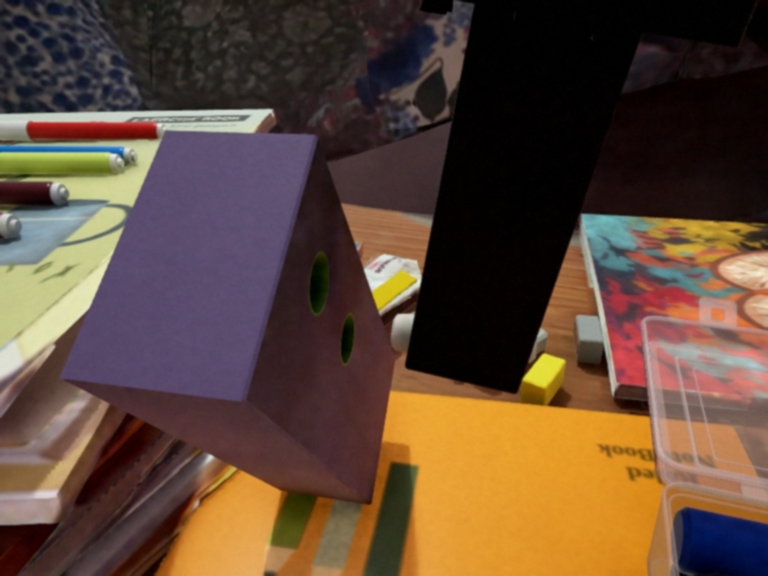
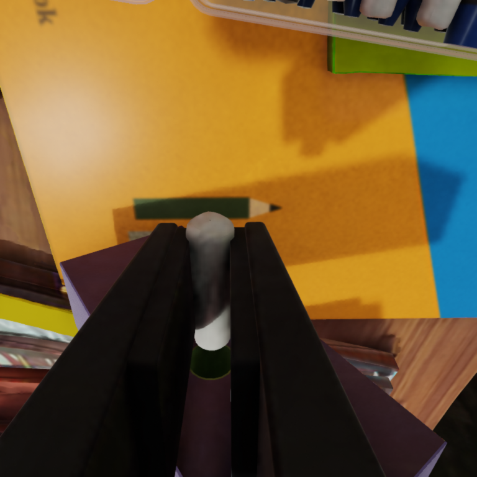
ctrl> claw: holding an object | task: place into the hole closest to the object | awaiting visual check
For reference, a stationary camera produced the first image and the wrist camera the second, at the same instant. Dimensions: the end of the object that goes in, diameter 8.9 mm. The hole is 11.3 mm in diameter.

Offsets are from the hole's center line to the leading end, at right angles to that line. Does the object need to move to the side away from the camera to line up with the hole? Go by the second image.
Yes
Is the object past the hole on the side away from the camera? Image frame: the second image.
No
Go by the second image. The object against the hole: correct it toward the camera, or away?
away
